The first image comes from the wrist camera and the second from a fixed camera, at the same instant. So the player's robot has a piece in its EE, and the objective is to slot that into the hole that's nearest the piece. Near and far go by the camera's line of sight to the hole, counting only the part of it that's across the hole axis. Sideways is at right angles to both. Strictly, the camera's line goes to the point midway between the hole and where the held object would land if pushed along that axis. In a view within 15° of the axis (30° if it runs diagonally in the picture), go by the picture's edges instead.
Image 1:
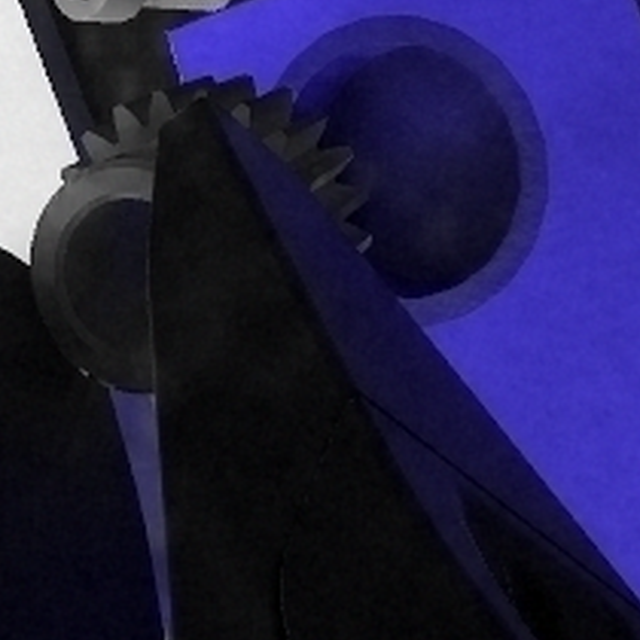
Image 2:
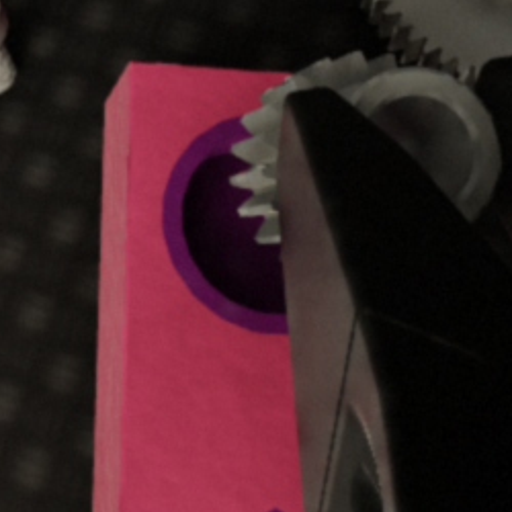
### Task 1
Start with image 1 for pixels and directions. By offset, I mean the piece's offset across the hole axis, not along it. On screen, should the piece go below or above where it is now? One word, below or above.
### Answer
above
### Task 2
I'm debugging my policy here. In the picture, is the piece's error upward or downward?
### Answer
Downward
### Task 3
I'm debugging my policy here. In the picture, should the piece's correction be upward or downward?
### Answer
Upward
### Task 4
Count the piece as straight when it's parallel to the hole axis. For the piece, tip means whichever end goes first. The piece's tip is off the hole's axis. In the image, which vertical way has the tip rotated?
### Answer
Up
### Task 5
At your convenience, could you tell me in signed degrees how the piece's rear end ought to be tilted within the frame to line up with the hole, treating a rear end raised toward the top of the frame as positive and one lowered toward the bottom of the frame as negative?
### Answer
+7°
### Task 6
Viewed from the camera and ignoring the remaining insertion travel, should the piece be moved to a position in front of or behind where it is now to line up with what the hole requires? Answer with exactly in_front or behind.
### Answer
in_front
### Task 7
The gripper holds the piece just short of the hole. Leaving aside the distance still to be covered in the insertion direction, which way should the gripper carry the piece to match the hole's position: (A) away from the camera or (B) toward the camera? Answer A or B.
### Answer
B
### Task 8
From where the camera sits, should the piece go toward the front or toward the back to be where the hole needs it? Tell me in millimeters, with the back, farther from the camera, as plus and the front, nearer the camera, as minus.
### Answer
-3.8 mm
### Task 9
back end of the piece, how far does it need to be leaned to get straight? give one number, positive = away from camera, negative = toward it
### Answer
+2°
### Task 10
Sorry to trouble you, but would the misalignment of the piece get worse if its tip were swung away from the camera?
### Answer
Yes
